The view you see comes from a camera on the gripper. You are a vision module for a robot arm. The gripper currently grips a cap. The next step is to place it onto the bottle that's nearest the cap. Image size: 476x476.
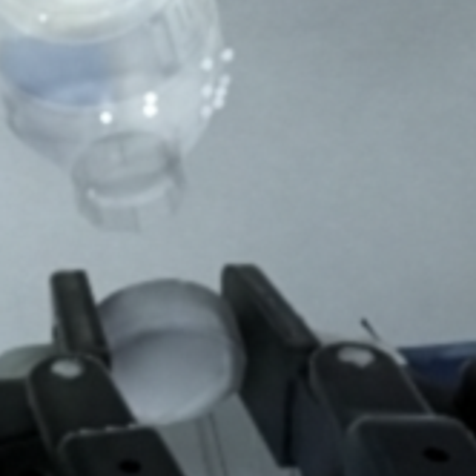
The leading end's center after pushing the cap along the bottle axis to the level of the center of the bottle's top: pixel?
(132, 207)

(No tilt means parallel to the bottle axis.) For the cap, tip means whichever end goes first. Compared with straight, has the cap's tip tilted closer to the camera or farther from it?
Farther from the camera.

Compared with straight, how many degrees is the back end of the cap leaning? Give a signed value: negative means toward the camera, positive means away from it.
-6°

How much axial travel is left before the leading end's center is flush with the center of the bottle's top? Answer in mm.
31.3 mm

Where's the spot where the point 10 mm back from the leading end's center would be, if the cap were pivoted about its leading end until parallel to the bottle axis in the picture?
(165, 374)

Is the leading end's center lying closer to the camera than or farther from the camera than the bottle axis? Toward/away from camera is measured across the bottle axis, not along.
farther

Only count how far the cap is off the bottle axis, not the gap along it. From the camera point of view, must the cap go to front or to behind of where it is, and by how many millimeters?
To front, 2.6 mm

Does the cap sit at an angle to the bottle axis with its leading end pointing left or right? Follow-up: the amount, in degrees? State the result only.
1° left

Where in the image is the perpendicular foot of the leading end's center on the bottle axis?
(156, 320)

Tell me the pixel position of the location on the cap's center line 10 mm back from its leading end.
(166, 370)

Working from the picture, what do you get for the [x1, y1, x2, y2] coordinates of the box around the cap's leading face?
[80, 275, 233, 375]

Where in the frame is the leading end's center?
(156, 328)
